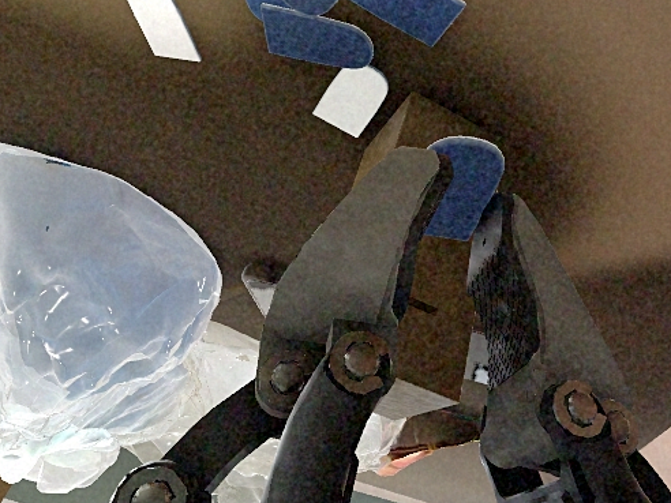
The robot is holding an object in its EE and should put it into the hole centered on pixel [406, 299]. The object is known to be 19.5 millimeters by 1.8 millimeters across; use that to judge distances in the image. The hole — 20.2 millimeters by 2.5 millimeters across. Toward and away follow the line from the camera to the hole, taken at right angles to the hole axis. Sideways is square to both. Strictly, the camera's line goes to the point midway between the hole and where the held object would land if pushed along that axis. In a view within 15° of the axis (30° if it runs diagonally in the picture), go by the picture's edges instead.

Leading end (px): [430, 233]
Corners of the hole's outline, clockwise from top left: [375, 281], [437, 308], [436, 316], [373, 289]
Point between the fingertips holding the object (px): [450, 183]
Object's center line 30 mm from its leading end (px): [464, 161]
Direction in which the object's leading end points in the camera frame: [-0.19, 0.55, 0.81]

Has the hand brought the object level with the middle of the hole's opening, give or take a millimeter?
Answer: No
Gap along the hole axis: 25.9 mm
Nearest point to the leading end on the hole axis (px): [452, 270]

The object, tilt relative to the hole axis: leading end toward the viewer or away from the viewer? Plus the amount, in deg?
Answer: Away, 7°

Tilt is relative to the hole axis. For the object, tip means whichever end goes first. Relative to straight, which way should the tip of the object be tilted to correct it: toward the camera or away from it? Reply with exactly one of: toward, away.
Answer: toward

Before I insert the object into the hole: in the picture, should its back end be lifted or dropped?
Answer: Dropped

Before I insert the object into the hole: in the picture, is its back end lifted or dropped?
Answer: Lifted

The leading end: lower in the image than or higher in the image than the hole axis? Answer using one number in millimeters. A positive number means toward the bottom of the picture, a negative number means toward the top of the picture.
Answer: -10.6

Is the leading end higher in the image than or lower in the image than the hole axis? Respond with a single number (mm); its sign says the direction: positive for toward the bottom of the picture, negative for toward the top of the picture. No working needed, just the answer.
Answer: -10.6

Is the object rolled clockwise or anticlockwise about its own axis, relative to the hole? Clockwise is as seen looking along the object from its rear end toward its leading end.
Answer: Anticlockwise

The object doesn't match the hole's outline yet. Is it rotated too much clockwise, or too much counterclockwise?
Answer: It's rotated too much counterclockwise.
